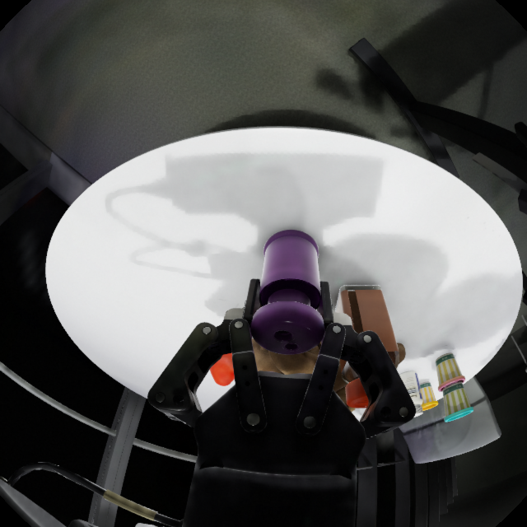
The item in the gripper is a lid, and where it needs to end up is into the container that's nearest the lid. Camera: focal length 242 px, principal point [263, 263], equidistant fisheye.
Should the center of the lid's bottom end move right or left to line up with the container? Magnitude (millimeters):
Right, 0.6 mm
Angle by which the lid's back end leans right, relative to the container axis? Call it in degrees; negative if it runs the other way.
-1
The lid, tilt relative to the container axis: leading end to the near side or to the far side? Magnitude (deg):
Far side, 2°
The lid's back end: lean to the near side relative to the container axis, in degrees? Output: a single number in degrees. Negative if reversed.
2
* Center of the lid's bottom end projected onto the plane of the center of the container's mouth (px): [289, 302]
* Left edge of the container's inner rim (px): [261, 299]
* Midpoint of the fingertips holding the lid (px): [289, 286]
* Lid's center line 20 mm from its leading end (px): [287, 327]
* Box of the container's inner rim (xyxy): [261, 280, 319, 317]
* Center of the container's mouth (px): [290, 300]
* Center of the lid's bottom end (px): [289, 303]
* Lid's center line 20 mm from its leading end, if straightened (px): [288, 328]
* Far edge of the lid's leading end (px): [288, 316]
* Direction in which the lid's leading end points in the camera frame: [0.12, -0.63, 0.77]
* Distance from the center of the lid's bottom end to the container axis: 2.0 mm
